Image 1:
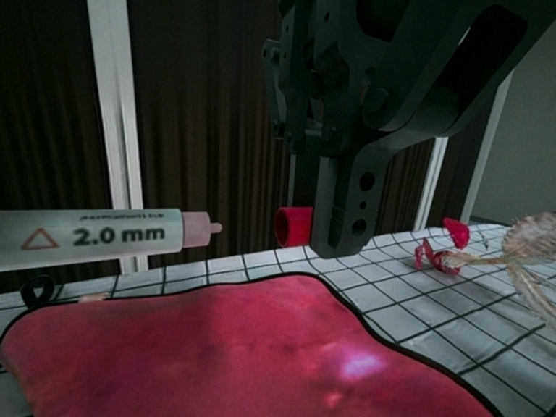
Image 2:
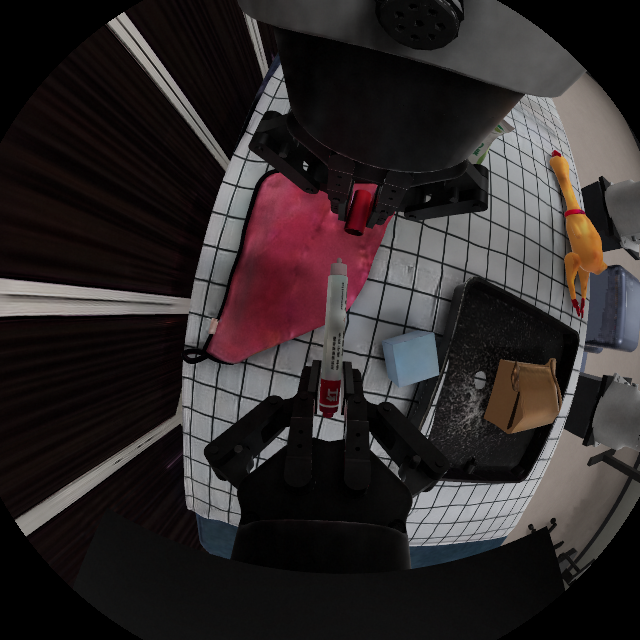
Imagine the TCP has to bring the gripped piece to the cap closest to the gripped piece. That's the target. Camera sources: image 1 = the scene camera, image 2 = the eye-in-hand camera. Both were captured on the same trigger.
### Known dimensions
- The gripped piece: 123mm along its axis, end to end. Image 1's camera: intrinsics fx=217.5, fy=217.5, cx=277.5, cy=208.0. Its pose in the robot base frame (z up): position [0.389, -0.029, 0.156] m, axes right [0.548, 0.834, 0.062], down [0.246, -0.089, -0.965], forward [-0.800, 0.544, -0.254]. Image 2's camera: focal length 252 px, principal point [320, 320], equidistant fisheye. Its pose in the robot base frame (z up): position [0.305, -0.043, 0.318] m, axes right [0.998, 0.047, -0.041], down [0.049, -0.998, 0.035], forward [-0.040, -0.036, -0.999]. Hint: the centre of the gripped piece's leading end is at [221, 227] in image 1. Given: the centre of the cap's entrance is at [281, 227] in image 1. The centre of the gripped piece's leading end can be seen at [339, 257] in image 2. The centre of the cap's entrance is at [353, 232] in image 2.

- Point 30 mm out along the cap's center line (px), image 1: [203, 233]

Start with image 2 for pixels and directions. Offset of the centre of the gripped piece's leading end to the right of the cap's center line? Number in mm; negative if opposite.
-5.8
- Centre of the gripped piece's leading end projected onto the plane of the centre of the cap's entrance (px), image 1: [276, 223]
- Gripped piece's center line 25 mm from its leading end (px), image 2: [337, 289]
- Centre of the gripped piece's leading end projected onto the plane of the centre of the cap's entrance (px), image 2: [346, 230]

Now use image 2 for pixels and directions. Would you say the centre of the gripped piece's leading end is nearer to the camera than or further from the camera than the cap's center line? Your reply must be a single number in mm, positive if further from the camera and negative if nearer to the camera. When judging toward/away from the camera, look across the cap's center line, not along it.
0.2
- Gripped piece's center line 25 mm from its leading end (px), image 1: [147, 231]
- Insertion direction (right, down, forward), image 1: [0.93, -0.04, 0.36]
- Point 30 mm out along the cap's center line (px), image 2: [344, 268]
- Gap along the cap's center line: 23.0 mm
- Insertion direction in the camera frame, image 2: [0.25, -0.97, -0.05]

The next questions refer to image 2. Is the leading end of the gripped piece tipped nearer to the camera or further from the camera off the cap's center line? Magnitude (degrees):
5° further

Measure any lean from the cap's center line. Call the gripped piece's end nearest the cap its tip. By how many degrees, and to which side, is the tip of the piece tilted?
11° to the left

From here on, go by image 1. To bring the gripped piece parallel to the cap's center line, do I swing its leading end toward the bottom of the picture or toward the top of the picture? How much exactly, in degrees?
0°

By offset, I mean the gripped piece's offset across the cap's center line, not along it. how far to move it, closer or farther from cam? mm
closer, 5.4 mm

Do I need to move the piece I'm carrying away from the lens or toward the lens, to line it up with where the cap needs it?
I need to move it toward the lens.
